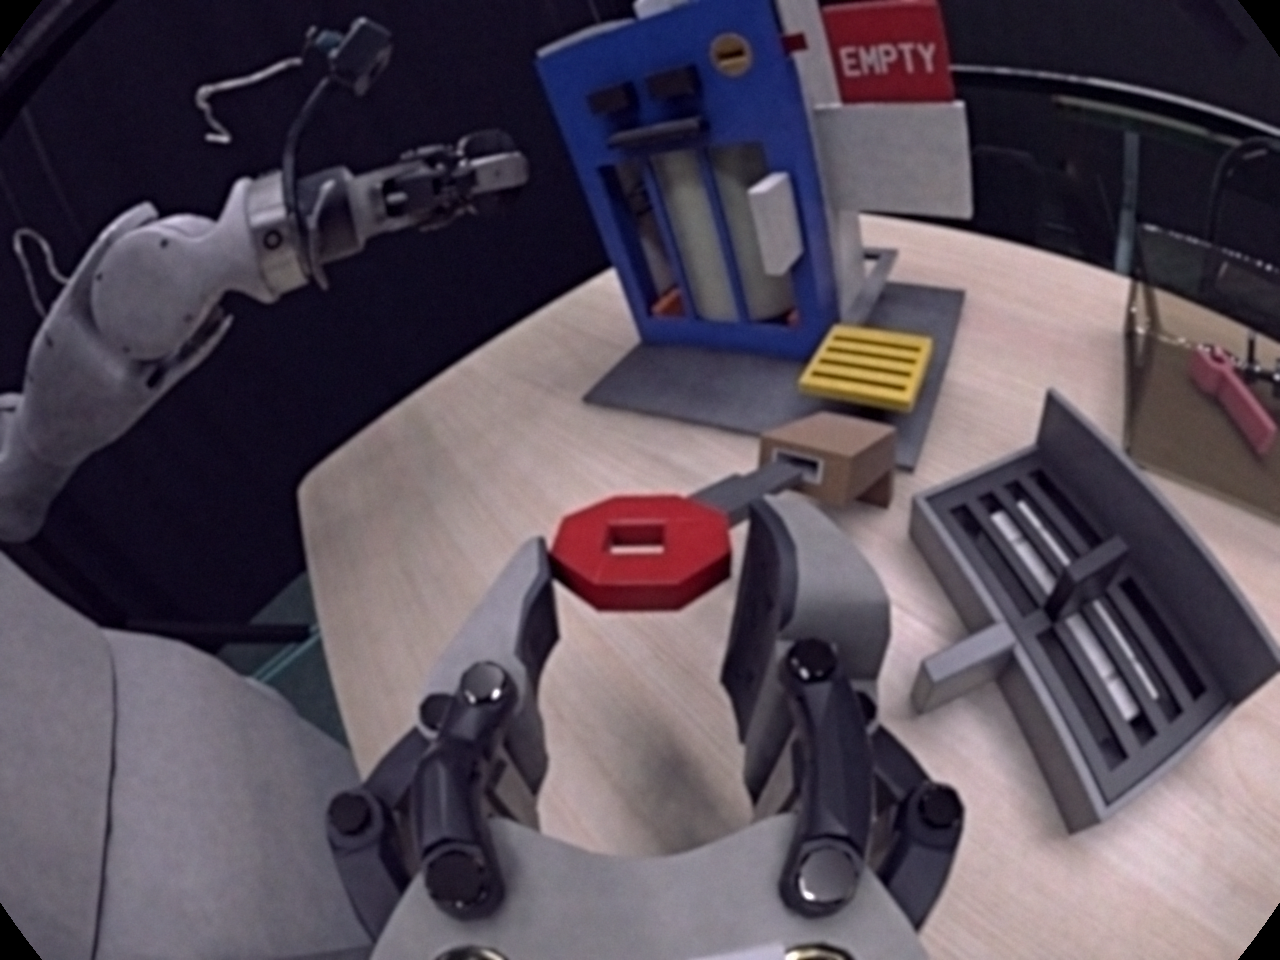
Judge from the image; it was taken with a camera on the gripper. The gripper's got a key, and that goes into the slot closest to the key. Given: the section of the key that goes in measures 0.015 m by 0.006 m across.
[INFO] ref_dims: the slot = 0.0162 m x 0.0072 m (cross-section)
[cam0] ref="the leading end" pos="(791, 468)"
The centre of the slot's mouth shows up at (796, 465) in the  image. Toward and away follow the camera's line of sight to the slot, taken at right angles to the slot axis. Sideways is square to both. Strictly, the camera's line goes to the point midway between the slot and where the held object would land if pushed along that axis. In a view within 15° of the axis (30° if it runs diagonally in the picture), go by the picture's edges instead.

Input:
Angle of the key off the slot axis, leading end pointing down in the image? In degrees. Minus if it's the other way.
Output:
-1

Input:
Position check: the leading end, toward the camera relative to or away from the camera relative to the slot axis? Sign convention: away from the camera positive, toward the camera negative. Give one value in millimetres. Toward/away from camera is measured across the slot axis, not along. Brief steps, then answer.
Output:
Leading end at (791, 468), slot at (796, 465)
Gap along the axis ≈ 4.9 mm
Pushed straight in, it lands at (797, 465)
Its miss has a component of 0.9 px toward the camera
Scale that way ≈ 2.62 px/mm
Offset = 0.9 / 2.62 = 0.3 mm
So: -0.3

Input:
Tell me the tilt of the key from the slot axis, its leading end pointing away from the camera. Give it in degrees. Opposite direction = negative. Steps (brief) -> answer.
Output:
If it were straight, the key would be seen about 30° from end-on
It's seen about 38° from end-on
Its tail end leans 38 - 30 = 8° away from the camera, so its leading end points toward the camera
So: -8

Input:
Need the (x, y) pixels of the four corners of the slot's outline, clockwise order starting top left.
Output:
(776, 450), (819, 460), (817, 481), (774, 470)

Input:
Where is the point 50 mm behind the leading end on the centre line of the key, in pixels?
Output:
(684, 525)

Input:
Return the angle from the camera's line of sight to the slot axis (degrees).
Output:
29 deg

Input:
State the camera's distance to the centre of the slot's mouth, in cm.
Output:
17.7 cm

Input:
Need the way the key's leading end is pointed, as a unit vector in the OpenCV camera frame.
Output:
[0.74, -0.30, 0.59]
